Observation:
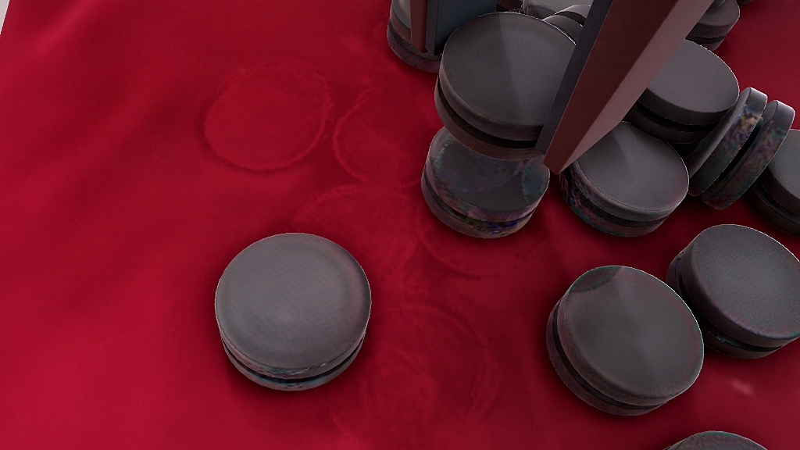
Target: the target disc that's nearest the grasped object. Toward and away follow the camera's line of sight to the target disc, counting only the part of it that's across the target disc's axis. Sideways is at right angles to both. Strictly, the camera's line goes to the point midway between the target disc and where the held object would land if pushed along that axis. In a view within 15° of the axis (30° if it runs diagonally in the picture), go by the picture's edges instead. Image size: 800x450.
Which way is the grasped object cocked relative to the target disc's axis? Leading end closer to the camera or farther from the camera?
farther

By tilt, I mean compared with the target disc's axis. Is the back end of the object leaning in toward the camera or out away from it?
toward

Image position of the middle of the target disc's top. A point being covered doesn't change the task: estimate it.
(490, 160)

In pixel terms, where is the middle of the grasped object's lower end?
(502, 103)

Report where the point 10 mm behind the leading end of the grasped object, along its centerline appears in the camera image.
(513, 74)

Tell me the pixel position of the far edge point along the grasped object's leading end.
(522, 56)

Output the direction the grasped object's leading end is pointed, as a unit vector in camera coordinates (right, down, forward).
[-0.09, 0.46, 0.88]

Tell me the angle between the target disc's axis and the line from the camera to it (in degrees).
44

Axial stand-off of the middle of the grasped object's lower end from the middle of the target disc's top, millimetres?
20.0 mm

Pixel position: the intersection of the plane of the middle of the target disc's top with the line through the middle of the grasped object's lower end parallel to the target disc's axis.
(480, 158)

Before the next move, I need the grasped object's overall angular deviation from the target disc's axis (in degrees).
8
